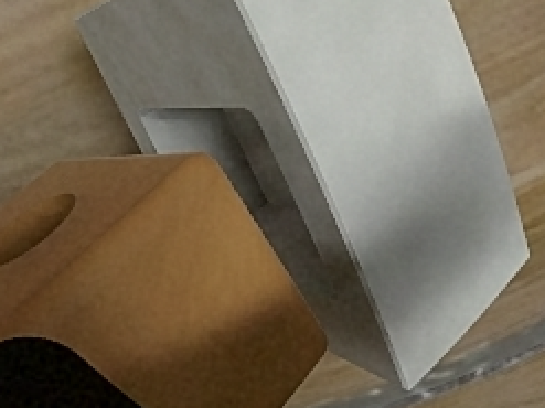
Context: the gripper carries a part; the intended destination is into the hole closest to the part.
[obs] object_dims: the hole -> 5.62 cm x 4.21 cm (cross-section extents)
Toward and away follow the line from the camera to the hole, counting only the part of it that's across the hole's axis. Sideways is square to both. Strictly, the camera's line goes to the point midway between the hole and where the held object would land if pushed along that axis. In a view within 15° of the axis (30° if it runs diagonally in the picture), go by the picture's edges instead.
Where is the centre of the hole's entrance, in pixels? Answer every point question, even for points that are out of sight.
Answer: (224, 193)
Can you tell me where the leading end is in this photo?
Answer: (183, 238)
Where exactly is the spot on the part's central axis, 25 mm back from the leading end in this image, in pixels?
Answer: (85, 332)
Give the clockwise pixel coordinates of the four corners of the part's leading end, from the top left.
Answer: (64, 155), (215, 144), (335, 336), (163, 291)
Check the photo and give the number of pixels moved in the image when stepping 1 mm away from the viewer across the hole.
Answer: 1.6
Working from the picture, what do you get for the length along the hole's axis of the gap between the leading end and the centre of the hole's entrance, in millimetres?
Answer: 16.8 mm
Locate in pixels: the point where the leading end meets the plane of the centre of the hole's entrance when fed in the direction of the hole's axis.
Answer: (253, 189)
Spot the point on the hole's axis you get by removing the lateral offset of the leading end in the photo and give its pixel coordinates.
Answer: (160, 236)
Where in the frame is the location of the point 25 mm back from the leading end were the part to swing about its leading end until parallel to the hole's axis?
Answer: (66, 312)
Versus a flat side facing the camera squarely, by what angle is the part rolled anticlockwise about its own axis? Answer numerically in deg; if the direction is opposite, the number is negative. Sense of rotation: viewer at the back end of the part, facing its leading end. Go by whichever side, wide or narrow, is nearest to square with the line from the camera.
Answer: -27
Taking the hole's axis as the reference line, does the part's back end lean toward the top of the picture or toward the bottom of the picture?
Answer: down
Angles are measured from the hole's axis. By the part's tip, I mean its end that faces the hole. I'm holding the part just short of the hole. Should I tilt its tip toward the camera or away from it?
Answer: Toward the camera.
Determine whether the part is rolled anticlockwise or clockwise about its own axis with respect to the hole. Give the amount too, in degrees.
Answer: 0 degrees
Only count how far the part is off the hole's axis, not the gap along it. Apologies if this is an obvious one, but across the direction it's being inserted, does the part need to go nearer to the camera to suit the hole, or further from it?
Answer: further
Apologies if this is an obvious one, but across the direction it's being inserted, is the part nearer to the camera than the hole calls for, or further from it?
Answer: nearer
